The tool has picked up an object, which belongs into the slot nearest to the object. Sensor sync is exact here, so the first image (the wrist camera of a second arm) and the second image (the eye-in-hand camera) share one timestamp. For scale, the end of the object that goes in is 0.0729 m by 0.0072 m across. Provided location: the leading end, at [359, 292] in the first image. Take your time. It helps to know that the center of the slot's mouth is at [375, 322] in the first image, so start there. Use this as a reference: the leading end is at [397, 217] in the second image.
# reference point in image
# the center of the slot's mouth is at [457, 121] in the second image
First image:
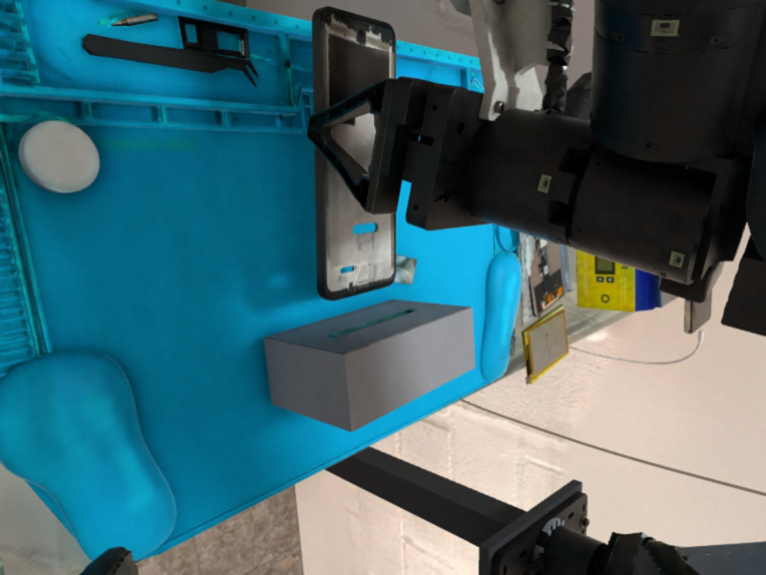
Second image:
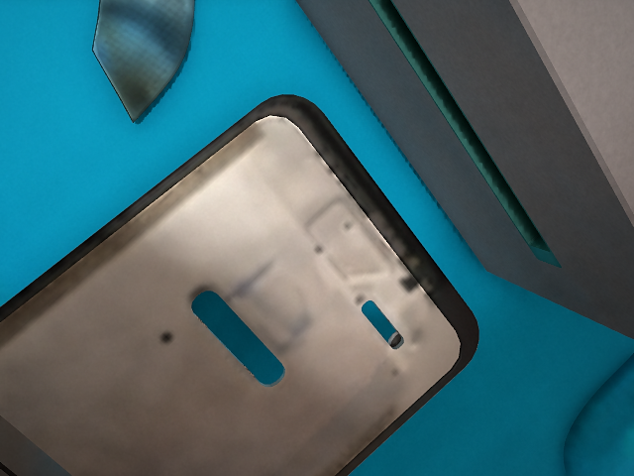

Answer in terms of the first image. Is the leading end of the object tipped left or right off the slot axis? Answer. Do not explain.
Left
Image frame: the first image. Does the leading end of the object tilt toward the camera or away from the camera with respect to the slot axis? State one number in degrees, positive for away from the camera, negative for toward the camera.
1
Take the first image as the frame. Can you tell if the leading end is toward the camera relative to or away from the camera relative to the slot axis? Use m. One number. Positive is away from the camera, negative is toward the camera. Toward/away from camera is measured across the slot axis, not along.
-0.0035
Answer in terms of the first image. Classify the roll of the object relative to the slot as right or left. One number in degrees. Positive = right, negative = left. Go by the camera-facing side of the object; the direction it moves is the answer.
5
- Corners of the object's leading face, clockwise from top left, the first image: [321, 300], [384, 284], [392, 285], [330, 302]
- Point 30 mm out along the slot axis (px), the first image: [372, 277]
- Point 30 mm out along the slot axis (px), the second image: [349, 217]
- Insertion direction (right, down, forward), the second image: [0.75, -0.66, 0.07]
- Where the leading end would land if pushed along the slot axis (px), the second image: [468, 153]
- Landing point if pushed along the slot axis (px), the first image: [362, 324]
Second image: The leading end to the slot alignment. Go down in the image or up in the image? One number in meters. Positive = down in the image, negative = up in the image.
-0.0066
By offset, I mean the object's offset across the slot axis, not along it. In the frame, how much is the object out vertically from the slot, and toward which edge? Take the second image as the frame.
6.6 mm, toward the bottom edge
